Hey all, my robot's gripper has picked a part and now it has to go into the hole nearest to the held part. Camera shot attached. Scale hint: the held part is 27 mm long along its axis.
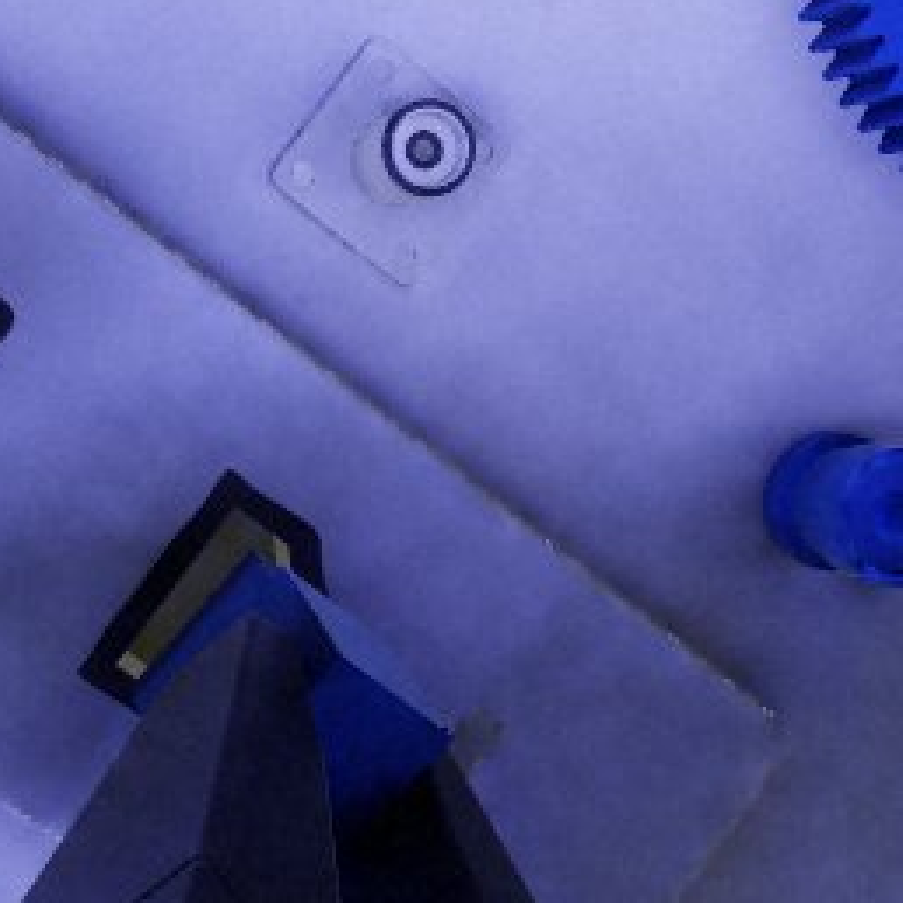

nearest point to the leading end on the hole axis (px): [228, 635]

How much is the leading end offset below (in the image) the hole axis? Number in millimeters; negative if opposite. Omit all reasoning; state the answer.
0.6
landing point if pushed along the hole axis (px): [213, 623]

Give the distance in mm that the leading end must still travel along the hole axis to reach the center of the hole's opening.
Unclear when looking along the axis: probably 0 to 13 mm. A side view would help.
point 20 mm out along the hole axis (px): [244, 665]
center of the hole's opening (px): [218, 616]
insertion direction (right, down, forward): [-0.17, -0.11, 0.98]

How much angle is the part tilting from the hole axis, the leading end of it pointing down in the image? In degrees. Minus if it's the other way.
-14.3
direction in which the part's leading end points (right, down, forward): [-0.28, -0.35, 0.89]
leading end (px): [223, 641]
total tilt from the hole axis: 16.0°
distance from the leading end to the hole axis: 0.7 mm
